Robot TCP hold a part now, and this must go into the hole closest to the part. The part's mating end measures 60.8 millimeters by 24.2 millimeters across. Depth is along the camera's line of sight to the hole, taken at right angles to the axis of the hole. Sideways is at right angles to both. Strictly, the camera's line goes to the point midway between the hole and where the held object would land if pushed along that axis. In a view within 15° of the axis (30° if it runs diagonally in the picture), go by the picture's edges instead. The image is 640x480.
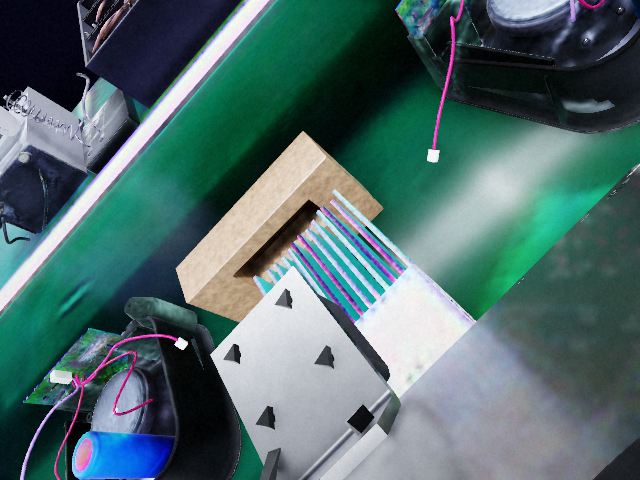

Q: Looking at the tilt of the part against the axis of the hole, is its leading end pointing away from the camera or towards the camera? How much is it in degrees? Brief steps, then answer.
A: If it were straight, the part would be seen about 46° from end-on
It's seen about 46° from end-on
Its tail end leans 46 - 46 = 0°
Answer: 0°
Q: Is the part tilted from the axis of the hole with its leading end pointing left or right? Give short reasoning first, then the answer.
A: Leading end at (306, 242)
50 mm back along its center line: (357, 306)
If it were straight, that would be at (351, 311)
The difference has a component of 8.0 px right
At about 2.27 px/mm, that's 8.0 / 2.27 = 3.5 mm
Its tail end leans asin(3.5 / 50) = 4° that way, so its leading end points left
Answer: left
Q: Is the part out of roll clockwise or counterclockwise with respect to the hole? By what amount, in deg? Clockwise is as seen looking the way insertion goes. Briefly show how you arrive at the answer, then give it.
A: Across its leading end, its midline runs from (267, 284) to (346, 199)
Matched to the hole, that would run from (268, 285) to (345, 198)
So it's rolled about 2° clockwise
Answer: clockwise, 2°
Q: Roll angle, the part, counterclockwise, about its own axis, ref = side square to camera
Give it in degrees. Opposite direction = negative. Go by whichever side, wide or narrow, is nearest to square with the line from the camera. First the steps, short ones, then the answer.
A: Across its leading end, its midline runs from (267, 284) to (346, 199)
Square to the camera, that would run from (260, 280) to (351, 206)
So it's rolled about 12° counterclockwise
Answer: +12
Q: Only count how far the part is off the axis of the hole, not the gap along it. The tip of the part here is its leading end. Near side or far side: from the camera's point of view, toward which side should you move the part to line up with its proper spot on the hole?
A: Far side
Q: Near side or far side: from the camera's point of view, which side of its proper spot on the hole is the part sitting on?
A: Near side
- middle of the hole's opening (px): (283, 246)
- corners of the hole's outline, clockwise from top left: (307, 198), (333, 218), (262, 290), (232, 276)
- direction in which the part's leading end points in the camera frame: [-0.47, -0.56, 0.68]
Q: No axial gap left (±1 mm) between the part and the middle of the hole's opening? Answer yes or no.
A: no
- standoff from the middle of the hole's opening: 21.9 mm
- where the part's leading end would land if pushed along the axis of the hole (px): (290, 218)
